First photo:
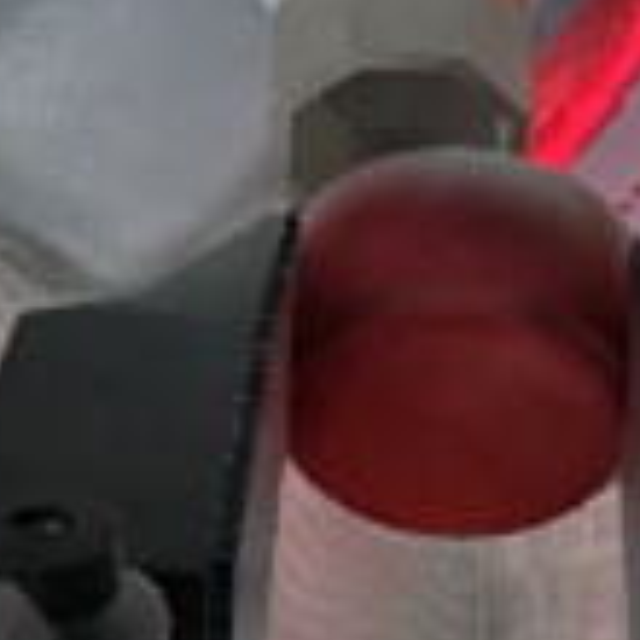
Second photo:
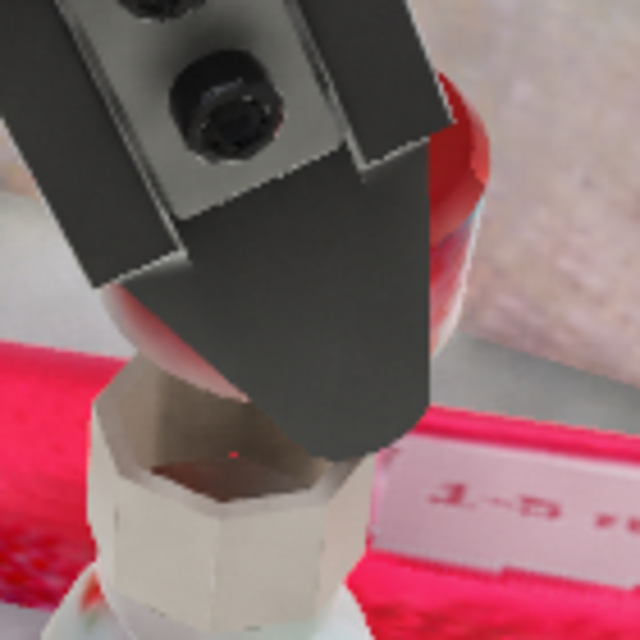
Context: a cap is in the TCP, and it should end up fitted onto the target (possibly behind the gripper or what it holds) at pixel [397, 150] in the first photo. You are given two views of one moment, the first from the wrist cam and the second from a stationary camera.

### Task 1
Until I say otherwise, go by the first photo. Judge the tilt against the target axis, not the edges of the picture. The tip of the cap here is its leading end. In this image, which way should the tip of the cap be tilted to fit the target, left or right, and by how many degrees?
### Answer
Left, 4 degrees

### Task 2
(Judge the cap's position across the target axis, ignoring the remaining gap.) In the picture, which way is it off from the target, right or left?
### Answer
right

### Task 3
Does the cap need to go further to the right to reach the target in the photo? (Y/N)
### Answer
N

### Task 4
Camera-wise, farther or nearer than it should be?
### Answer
Farther

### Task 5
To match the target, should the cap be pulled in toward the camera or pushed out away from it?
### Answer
Pulled in
